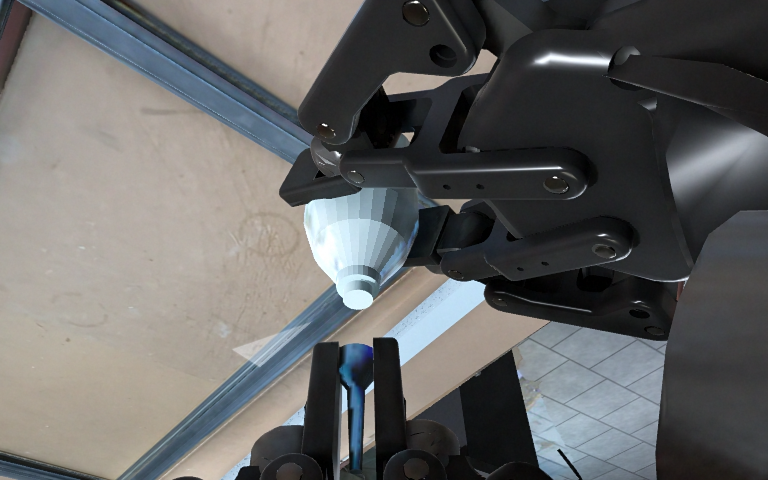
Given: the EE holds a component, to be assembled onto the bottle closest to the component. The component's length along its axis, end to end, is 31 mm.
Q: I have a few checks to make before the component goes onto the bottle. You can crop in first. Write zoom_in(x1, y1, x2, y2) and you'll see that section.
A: zoom_in(240, 200, 470, 430)
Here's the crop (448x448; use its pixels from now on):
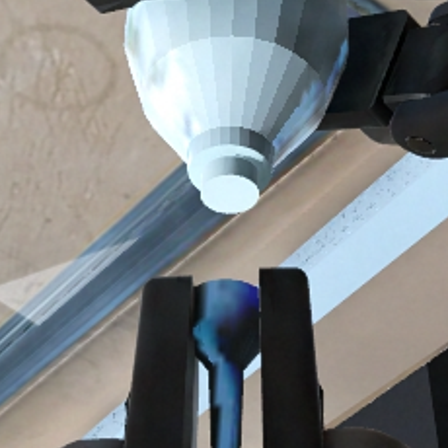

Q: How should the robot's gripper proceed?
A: Move the component 1.9 mm to the near side. Then slide it straight on.

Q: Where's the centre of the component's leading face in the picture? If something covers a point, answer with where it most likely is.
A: [226, 306]

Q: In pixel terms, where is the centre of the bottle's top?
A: [229, 194]

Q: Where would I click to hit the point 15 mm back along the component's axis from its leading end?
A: [224, 403]

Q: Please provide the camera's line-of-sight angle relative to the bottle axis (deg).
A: 49

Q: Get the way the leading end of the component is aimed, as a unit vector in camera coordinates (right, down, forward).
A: [-0.02, -0.70, 0.72]

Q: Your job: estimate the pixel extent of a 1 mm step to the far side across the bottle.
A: 4.3

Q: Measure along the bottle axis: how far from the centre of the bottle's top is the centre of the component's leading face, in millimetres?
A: 19.0 mm

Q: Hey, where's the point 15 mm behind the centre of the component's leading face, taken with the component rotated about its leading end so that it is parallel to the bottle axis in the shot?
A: [224, 402]

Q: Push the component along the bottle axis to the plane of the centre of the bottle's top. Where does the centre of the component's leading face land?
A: [227, 202]
